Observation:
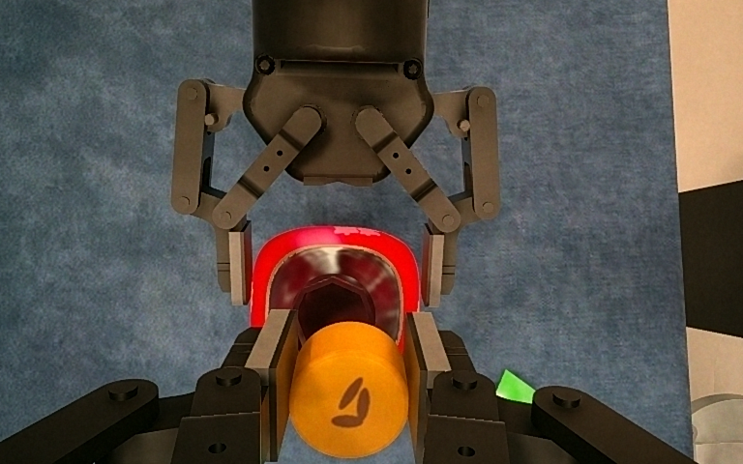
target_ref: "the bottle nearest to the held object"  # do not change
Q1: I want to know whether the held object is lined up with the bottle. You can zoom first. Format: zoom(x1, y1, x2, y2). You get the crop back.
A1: zoom(180, 164, 480, 464)
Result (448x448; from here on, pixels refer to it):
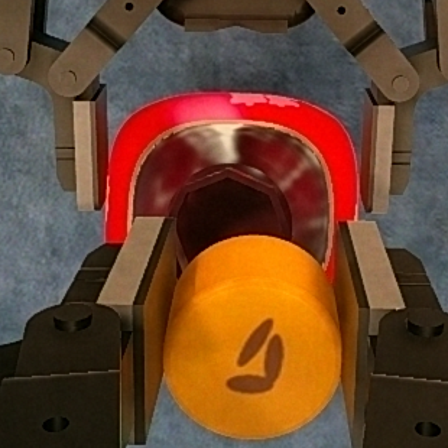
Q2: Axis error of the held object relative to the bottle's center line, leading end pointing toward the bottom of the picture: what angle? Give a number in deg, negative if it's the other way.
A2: -17
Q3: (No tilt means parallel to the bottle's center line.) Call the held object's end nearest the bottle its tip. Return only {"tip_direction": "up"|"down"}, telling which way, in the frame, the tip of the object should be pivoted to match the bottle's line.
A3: {"tip_direction": "down"}
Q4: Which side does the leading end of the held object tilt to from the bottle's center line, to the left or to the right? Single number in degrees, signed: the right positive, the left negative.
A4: 1
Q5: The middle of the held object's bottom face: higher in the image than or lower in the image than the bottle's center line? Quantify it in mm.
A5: 13.3 mm lower
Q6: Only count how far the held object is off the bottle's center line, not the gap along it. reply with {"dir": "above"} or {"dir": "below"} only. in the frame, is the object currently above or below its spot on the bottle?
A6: {"dir": "below"}
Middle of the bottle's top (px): (226, 235)
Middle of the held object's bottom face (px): (254, 311)
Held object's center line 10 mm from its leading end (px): (253, 339)
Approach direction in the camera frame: [-0.04, 0.05, 1.00]
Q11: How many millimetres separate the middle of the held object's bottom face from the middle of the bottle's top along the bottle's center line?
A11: Unclear when looking along the axis: about 0 to 9 mm. A side view would help.
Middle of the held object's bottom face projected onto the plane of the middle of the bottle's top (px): (254, 305)
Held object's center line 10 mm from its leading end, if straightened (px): (254, 322)
